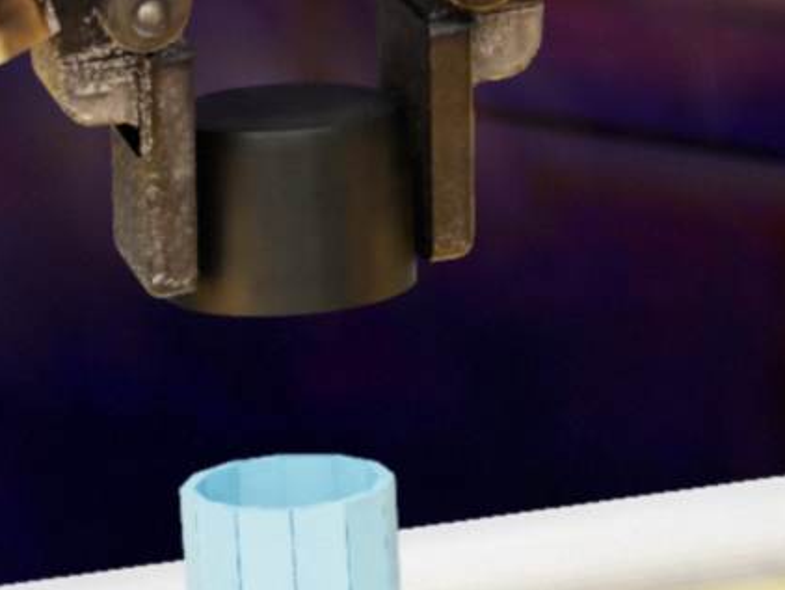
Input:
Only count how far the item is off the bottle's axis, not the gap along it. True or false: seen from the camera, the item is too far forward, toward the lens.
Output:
False

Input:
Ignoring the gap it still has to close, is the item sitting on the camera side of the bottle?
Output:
No

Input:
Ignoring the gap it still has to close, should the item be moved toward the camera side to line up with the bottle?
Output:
Yes

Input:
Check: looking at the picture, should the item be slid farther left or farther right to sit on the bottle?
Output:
Farther left

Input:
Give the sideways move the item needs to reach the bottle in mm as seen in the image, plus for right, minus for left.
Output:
-2.3 mm

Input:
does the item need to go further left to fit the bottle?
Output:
yes
